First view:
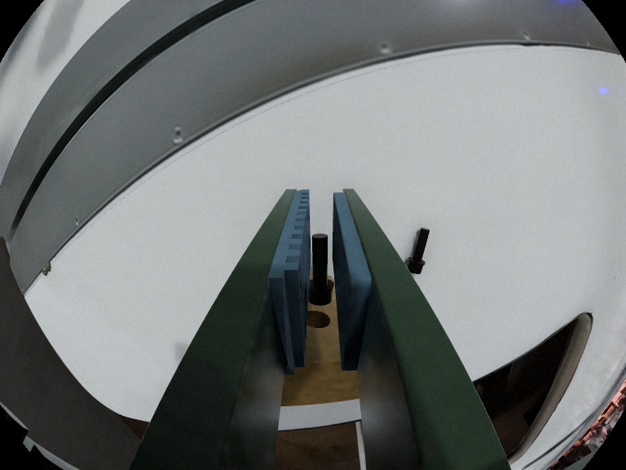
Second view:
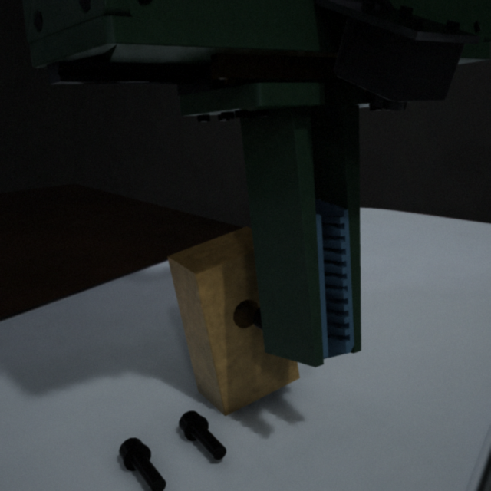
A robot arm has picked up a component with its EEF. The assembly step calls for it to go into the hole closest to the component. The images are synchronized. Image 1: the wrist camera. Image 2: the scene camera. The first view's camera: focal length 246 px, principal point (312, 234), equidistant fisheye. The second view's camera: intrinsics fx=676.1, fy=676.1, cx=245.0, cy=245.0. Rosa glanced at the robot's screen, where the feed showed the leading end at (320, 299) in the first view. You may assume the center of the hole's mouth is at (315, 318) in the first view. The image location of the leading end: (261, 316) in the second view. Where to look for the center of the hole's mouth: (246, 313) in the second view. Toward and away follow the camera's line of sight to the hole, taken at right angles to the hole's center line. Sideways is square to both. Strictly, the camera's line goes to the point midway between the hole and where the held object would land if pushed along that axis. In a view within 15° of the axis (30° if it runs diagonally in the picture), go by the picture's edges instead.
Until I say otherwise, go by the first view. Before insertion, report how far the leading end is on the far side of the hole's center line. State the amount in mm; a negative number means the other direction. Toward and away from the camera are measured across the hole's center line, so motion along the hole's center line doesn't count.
-2.6

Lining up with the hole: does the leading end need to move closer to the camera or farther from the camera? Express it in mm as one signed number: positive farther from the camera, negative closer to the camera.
2.6
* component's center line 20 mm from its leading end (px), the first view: (319, 244)
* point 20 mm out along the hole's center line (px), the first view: (324, 271)
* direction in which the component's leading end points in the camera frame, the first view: [0.01, 0.96, 0.28]
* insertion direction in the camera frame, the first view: [-0.14, 0.95, 0.28]
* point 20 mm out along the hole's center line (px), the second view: (276, 333)
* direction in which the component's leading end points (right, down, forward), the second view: [-0.64, -0.23, 0.73]
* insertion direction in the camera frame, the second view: [-0.52, -0.25, 0.82]
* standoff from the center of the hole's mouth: 10.4 mm
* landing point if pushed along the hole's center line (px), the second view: (246, 307)
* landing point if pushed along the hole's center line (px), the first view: (315, 322)
